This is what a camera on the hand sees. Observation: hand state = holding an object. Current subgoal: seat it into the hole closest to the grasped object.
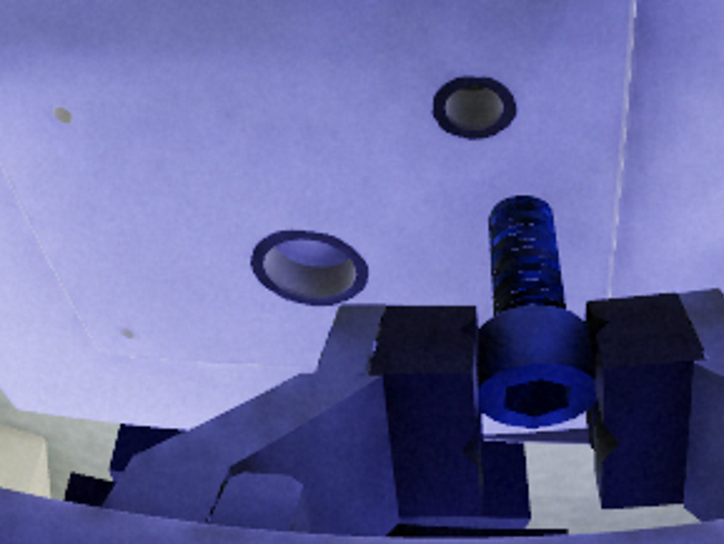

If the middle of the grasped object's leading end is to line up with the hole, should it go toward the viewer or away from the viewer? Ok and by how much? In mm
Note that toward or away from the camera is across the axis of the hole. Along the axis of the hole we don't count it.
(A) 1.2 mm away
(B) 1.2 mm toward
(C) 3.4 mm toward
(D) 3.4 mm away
D
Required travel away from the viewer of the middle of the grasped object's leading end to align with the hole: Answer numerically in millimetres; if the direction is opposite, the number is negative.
3.4
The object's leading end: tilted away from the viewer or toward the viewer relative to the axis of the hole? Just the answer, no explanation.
away
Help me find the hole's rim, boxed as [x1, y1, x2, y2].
[445, 86, 502, 130]
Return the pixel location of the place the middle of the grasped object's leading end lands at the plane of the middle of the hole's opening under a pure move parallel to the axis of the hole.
(508, 89)
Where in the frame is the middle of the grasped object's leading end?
(520, 215)
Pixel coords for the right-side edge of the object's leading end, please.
(553, 213)
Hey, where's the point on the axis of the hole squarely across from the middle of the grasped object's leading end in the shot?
(479, 235)
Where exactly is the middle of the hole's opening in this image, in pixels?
(474, 108)
